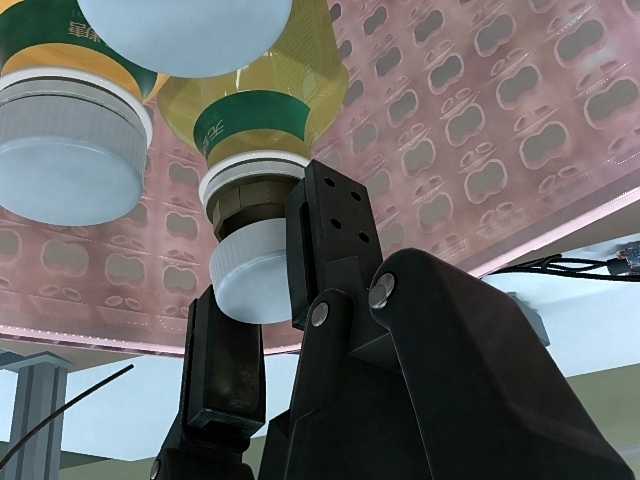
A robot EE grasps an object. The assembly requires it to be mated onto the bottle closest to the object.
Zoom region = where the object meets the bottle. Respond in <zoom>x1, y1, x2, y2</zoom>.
<zoom>150, 160, 320, 330</zoom>
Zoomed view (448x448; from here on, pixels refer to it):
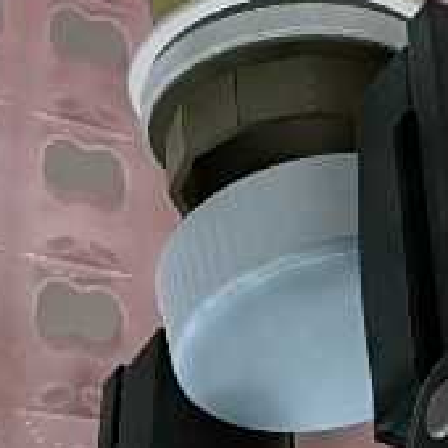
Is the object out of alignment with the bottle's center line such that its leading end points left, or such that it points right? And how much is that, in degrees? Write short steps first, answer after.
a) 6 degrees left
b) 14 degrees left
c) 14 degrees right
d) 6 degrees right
Leading end at [318, 260]
10 mm back along its center line: [334, 327]
If it were straight, that would be at [325, 335]
The difference has a component of 9.7 px right
At about 8.59 px/mm, that's 9.7 / 8.59 = 1.1 mm
Its rear end leans asin(1.1 / 10) = 6° that way, so its leading end points left
=> a
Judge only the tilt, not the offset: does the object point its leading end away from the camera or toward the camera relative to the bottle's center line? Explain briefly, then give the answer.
If it were straight, the object would be seen about 62° from end-on
It's seen about 54° from end-on
Its rear end leans 62 - 54 = 8° toward the camera, so its leading end points away from the camera
=> away
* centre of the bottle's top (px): [306, 189]
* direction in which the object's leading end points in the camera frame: [-0.25, -0.76, 0.60]
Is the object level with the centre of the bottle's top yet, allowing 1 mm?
no
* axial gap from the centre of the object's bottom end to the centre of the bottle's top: 8.8 mm
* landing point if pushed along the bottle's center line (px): [311, 197]
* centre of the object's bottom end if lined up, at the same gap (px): [313, 252]
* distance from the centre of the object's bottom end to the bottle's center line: 2.1 mm
